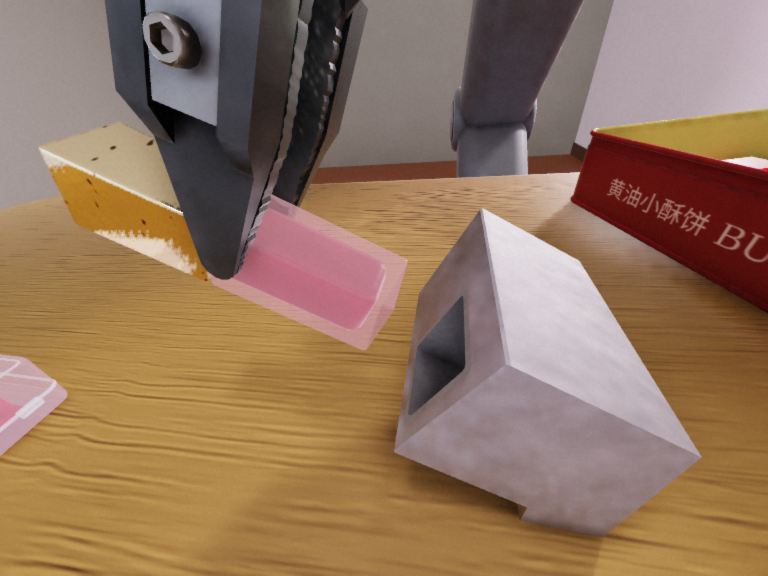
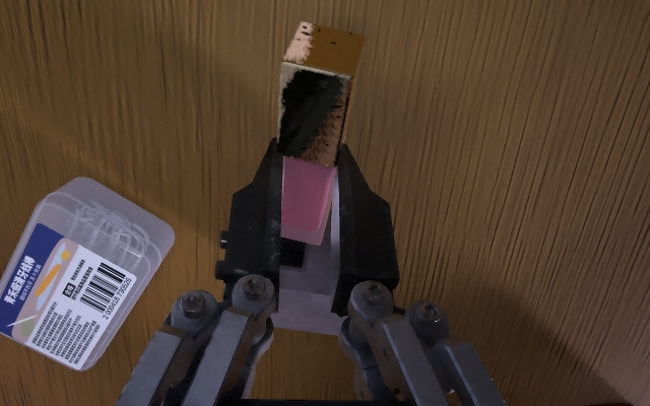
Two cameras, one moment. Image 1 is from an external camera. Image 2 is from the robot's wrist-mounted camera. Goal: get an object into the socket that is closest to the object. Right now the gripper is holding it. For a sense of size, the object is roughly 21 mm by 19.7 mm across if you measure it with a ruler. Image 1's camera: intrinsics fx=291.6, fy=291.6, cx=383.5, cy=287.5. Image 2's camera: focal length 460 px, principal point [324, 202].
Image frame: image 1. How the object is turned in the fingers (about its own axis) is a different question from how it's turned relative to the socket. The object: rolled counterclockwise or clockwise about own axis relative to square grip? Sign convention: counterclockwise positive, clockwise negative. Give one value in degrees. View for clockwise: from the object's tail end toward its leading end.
-13

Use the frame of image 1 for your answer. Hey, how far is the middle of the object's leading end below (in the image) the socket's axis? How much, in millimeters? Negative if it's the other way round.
-6.2

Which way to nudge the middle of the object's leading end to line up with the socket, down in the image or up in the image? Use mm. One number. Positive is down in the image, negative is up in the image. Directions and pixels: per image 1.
6.2

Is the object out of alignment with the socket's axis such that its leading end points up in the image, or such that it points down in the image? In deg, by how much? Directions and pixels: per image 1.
Up, 1 degree

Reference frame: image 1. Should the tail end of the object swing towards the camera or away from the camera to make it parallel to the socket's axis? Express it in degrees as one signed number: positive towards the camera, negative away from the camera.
1

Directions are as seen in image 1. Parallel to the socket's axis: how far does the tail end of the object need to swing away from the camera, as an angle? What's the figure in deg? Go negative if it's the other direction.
-1

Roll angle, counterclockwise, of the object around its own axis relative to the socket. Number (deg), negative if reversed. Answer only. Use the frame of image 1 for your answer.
-6

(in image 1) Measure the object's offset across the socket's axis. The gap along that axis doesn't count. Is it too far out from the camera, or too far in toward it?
Too far out from the camera, 6.9 mm.

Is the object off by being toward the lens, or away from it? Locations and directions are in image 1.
Away from the lens, 6.9 mm.
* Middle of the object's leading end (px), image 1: [387, 306]
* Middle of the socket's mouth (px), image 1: [435, 355]
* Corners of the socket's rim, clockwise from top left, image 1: [463, 293], [465, 368], [407, 418], [417, 346]
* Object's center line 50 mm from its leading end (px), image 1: [214, 226]
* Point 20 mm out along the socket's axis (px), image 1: [365, 322]
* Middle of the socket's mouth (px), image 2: [278, 238]
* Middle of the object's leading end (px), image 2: [302, 220]
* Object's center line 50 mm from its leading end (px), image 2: [314, 130]
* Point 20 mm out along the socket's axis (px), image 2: [279, 211]
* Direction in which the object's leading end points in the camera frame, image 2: [-0.12, 0.61, 0.78]
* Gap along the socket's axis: 15.7 mm
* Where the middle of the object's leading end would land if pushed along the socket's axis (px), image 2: [299, 241]
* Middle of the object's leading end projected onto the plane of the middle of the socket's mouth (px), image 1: [437, 330]

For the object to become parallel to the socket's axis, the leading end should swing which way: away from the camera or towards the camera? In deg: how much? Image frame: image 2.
Away, 1 degree

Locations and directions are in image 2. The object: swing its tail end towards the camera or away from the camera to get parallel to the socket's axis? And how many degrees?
Towards, 1 degree
